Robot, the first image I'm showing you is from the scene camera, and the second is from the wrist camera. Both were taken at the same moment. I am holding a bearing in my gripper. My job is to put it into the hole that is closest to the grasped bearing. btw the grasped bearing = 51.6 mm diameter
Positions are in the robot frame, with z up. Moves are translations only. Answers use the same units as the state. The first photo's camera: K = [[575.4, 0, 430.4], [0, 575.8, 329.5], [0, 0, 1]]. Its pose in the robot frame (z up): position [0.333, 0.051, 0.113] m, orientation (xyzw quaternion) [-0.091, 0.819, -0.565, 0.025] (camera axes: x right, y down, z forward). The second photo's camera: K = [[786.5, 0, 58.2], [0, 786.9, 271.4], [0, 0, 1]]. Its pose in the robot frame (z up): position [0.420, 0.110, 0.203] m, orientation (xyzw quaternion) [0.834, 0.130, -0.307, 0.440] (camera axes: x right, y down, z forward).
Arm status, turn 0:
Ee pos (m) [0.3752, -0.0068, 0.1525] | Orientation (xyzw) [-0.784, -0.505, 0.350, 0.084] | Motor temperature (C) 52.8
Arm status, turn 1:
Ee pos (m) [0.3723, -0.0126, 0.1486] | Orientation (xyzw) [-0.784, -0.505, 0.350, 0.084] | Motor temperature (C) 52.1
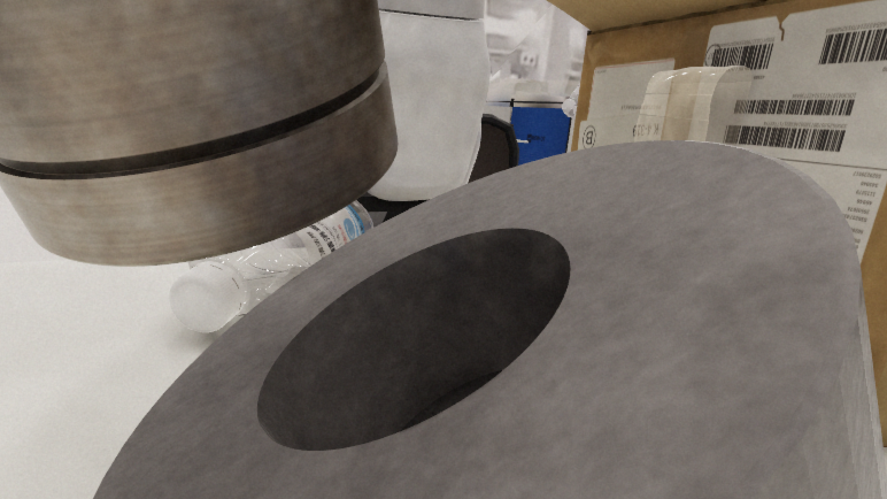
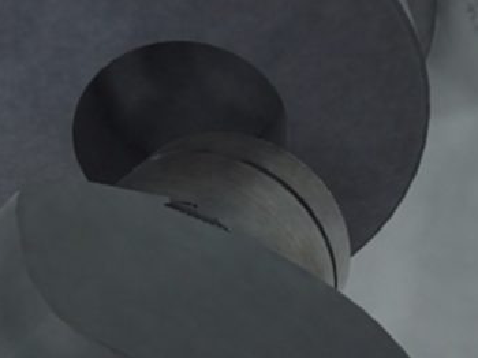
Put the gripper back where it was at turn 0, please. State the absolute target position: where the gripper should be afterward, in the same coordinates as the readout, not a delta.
[0.3752, -0.0068, 0.1525]
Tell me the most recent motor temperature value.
52.1 C
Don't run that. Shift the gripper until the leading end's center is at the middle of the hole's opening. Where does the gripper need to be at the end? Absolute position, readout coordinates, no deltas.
[0.3448, -0.0151, 0.1277]
